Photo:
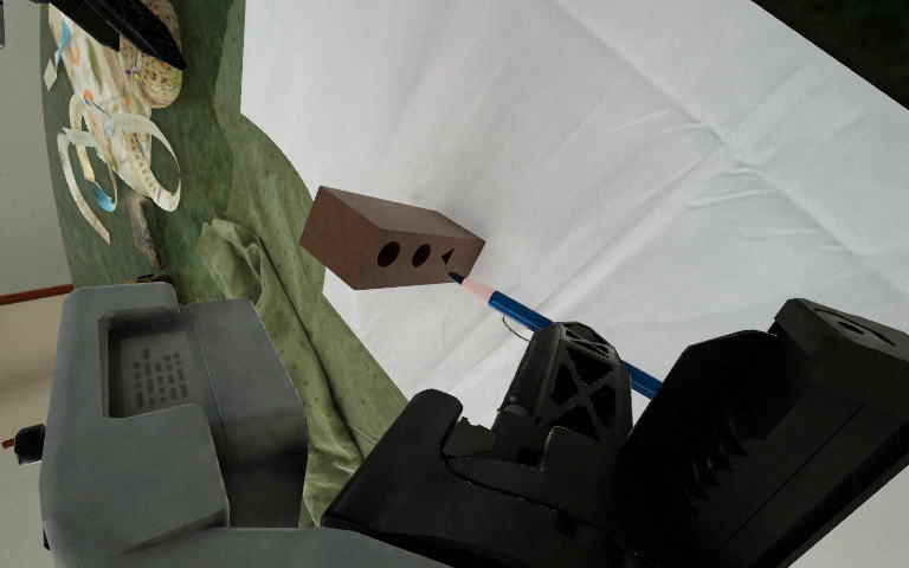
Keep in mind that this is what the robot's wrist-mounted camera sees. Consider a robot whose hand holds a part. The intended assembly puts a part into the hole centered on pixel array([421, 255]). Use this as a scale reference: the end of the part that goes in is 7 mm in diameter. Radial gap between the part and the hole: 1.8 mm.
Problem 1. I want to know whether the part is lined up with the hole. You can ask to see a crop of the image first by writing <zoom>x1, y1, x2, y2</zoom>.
<zoom>370, 240, 500, 370</zoom>
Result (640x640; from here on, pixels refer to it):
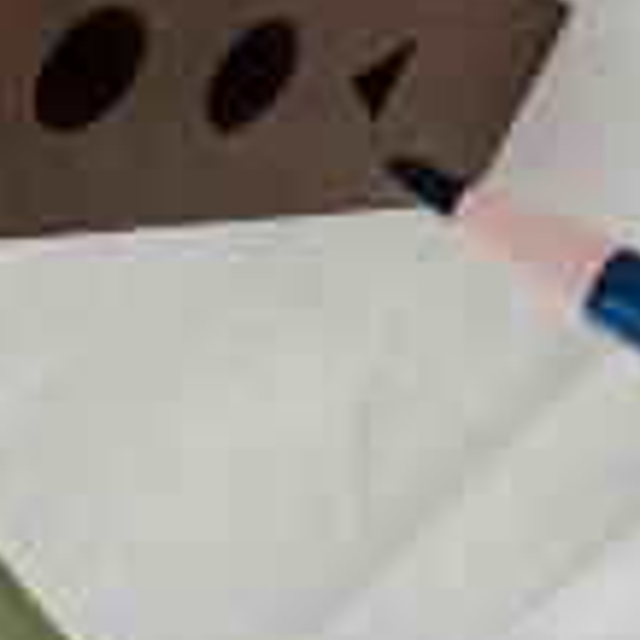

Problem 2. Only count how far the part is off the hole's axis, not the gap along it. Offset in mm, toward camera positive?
-8.1 mm

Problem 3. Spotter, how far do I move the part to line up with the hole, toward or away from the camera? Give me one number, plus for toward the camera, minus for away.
+8.1 mm

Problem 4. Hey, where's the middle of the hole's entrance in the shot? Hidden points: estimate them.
[253, 75]

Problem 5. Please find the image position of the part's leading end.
[387, 162]

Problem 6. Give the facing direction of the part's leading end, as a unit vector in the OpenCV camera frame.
[-0.80, -0.46, 0.38]

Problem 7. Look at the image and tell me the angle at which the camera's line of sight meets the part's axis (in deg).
66.4°

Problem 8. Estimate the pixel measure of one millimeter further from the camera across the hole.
6.3

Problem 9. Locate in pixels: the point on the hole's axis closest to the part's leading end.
[348, 141]

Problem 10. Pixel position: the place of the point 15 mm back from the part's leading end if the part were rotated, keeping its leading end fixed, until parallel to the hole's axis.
[527, 259]

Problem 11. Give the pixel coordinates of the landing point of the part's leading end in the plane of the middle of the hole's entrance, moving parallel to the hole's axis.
[296, 98]
